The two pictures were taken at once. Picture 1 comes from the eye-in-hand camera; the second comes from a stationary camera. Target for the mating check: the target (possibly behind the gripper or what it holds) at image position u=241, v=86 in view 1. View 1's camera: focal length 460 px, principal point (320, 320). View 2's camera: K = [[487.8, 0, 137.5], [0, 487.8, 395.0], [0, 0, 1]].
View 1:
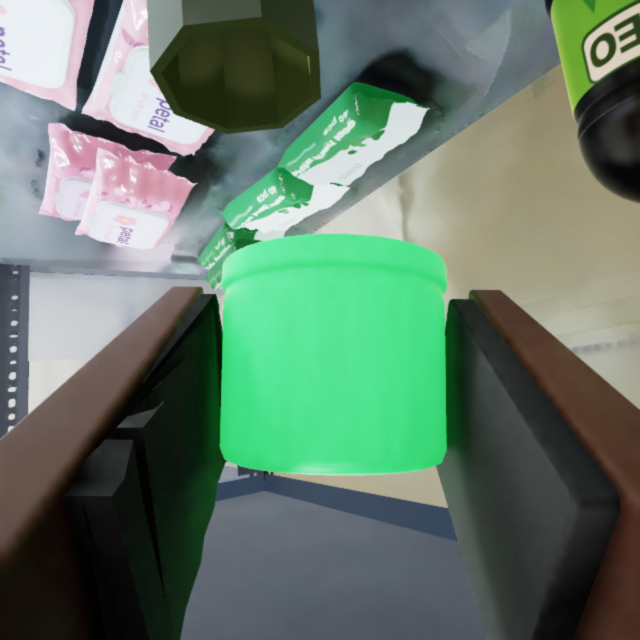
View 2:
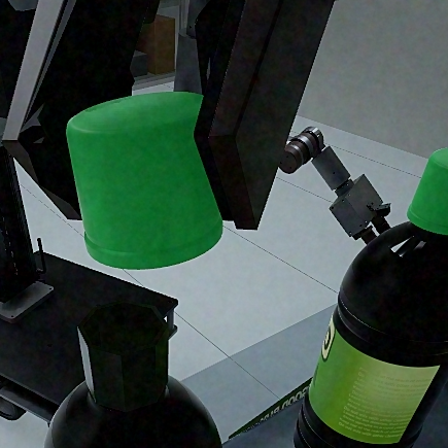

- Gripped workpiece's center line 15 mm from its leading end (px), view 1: (332, 381)
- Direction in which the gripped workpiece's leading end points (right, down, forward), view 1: [0.01, -0.98, 0.18]
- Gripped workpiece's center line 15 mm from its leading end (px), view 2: (145, 165)

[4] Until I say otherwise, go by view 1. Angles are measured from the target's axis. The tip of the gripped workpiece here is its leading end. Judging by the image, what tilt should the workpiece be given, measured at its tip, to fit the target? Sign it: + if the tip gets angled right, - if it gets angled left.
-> -6.7°

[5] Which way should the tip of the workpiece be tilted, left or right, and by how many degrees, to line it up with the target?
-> Left, 6.7 degrees
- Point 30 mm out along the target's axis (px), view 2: (115, 221)
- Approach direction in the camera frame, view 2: [0.04, 0.69, 0.72]
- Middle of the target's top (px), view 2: (122, 325)

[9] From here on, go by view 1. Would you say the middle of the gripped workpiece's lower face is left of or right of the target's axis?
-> Right
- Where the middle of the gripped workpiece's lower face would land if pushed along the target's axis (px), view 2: (155, 338)
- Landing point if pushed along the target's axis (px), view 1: (312, 86)
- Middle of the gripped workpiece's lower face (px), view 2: (153, 236)

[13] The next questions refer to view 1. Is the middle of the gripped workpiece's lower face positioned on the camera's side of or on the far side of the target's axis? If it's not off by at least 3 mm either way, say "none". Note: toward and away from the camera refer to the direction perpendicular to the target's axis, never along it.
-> none
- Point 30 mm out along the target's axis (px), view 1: (258, 285)
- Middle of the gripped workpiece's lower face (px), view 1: (333, 272)

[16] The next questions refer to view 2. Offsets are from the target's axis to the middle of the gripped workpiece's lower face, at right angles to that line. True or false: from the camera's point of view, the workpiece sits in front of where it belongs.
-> True
